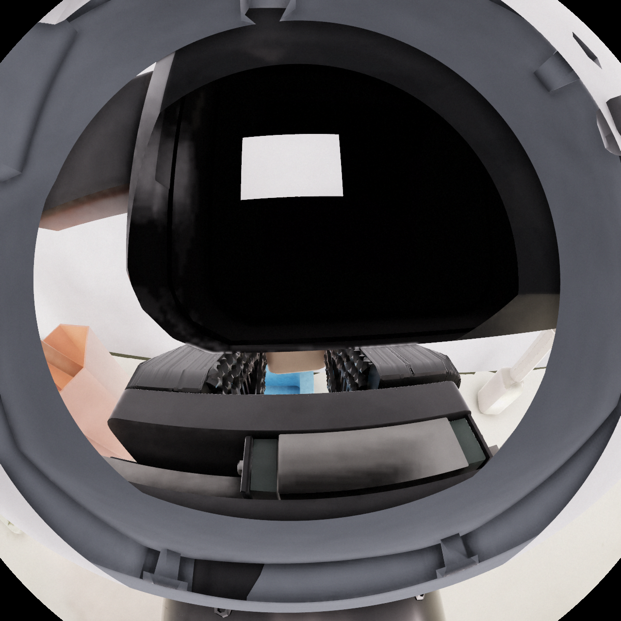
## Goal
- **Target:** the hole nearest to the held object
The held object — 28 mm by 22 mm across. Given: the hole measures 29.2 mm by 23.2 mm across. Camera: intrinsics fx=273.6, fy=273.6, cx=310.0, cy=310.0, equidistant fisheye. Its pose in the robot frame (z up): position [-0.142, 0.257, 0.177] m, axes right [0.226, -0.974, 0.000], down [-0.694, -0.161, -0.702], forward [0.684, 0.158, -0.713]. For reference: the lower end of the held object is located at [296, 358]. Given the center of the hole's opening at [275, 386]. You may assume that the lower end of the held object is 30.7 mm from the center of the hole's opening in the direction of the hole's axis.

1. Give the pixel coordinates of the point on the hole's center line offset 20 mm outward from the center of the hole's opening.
[271, 368]
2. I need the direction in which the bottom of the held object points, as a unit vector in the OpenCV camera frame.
[0.01, 0.83, 0.55]
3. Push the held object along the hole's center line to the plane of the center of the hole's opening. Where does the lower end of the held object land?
[298, 388]
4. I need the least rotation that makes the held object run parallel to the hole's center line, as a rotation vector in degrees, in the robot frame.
[3, -11, 0]
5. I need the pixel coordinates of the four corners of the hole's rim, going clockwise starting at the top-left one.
[253, 369], [299, 369], [300, 403], [249, 403]
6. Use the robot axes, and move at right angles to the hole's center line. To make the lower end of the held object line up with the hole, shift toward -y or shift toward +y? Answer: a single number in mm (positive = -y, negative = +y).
-14
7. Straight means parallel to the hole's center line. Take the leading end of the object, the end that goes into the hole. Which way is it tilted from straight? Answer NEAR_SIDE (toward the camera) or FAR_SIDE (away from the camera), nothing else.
NEAR_SIDE
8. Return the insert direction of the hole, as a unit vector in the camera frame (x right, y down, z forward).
[0.00, 0.70, 0.71]
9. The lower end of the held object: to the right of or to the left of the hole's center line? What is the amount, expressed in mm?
13 mm right
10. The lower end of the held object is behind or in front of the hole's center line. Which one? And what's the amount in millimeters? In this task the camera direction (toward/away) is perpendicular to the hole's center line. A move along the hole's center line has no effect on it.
4 mm in front
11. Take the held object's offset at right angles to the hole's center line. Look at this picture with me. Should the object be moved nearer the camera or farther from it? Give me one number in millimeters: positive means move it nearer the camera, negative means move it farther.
-4 mm
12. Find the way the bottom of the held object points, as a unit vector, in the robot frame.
[-0.20, -0.06, -0.98]
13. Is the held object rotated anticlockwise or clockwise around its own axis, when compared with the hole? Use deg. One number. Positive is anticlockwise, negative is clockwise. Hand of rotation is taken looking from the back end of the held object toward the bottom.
+7
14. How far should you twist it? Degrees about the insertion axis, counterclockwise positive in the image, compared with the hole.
-7
